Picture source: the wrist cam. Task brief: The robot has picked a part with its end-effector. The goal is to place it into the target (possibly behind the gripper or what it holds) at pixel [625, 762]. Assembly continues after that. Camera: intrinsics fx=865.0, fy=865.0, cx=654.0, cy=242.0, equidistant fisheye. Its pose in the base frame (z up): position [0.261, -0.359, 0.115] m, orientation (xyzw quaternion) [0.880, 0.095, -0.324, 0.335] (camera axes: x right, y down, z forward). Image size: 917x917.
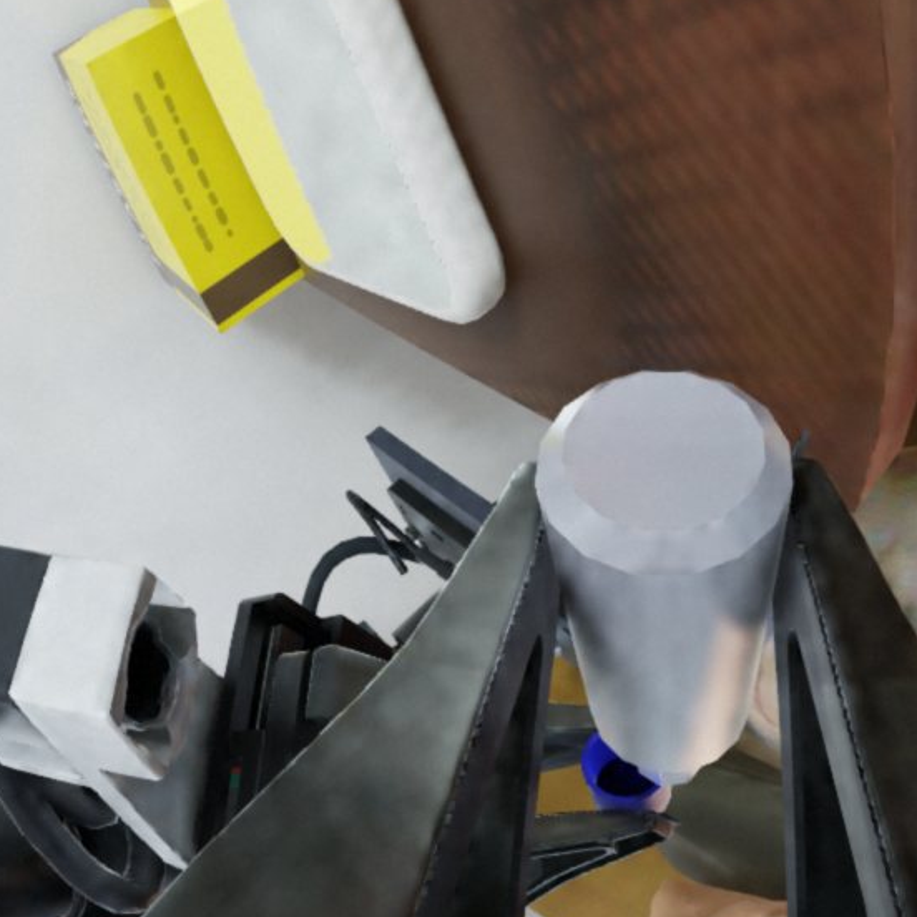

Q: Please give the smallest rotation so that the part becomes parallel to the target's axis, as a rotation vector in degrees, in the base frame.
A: [0, 0, 0]
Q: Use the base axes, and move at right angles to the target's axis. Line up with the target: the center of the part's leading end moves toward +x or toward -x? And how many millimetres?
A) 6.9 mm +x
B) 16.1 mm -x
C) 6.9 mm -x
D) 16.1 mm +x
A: C
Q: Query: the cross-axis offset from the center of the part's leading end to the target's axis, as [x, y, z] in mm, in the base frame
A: [-6.9, 0.2, 5.5]
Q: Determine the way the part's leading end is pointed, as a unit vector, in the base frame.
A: [-0.01, -1.00, 0.04]
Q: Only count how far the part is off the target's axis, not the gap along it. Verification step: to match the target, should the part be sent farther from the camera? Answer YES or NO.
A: YES
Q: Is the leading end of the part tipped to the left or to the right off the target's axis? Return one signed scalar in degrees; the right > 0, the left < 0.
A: 0
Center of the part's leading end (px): [669, 755]
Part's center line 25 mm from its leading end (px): [668, 714]
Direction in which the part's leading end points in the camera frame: [0.02, 0.77, 0.63]
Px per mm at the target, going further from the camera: 4.5
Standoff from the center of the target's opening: 5.4 mm
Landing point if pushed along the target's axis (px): [669, 762]
